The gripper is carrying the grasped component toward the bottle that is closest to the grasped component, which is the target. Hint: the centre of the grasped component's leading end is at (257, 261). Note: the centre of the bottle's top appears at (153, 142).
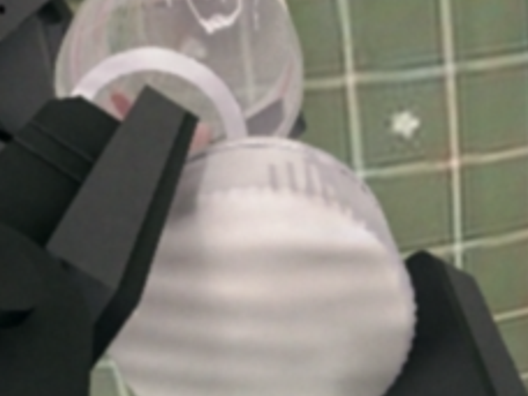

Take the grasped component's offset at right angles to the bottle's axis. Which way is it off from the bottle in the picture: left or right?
Right
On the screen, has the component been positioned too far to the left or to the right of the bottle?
It has been positioned too far to the right.
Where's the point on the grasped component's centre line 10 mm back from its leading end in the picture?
(259, 305)
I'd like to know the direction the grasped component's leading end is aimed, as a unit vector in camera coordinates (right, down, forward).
[-0.08, -0.16, 0.98]
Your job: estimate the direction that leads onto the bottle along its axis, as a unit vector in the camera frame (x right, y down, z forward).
[-0.08, -0.16, 0.98]
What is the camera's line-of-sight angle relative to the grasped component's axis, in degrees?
27.9
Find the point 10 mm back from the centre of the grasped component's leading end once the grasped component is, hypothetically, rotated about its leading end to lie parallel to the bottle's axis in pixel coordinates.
(259, 305)
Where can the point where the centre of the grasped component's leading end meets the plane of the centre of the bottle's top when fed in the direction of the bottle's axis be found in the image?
(254, 144)
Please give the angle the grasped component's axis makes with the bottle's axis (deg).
0.1
